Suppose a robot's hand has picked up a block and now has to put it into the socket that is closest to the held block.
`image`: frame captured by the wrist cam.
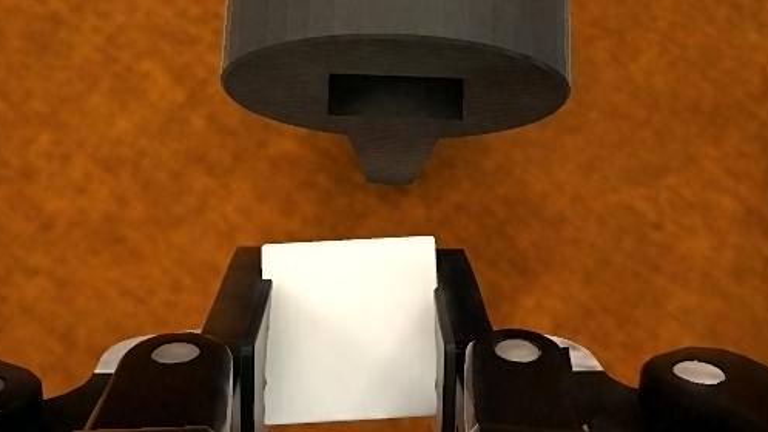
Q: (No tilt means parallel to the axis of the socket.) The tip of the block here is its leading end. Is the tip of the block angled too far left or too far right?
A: Too far left
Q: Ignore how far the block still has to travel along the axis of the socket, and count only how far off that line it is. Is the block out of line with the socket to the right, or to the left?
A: left
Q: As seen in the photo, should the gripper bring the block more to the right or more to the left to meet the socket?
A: It should bring it more to the right.
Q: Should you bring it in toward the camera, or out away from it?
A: Out away from it
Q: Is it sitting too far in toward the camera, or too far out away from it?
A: Too far in toward the camera
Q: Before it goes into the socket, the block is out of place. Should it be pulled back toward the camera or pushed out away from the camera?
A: Pushed out
